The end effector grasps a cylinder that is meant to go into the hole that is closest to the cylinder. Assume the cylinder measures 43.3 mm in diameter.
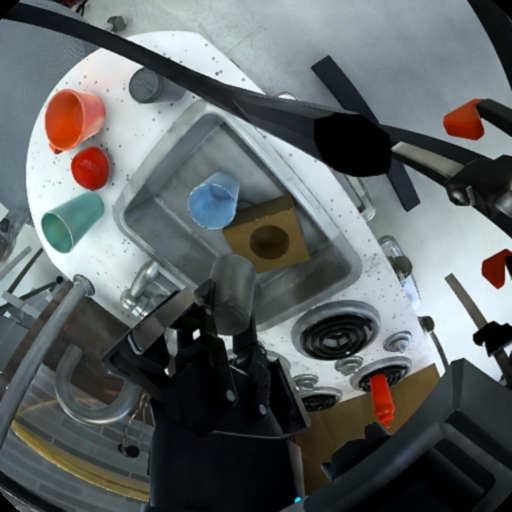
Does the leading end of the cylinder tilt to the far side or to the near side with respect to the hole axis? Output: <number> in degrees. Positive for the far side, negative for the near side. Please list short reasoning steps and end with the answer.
If it were straight, the cylinder would be seen about 40° from end-on
It's seen about 40° from end-on
Its back end leans 40 - 40 = 0°
Answer: 0
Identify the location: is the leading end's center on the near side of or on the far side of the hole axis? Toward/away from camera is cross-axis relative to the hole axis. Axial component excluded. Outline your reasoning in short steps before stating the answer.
Leading end at (234, 271), hole at (269, 243)
Gap along the axis ≈ 52.5 mm
Pushed straight in, it lands at (240, 243)
Its miss has a component of 4.0 px to the far side
Scale that way ≈ 0.74 px/mm
Offset = 4.0 / 0.74 = 5.4 mm
Answer: far side
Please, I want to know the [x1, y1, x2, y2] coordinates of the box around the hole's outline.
[249, 225, 289, 259]
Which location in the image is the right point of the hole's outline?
(289, 246)
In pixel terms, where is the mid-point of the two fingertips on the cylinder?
(225, 301)
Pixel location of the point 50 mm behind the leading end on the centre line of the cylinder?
(225, 310)
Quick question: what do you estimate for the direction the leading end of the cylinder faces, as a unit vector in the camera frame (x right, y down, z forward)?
[0.08, -0.58, 0.81]
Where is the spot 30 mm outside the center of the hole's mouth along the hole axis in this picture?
(268, 258)
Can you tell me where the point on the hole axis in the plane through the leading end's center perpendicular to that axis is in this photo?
(268, 272)
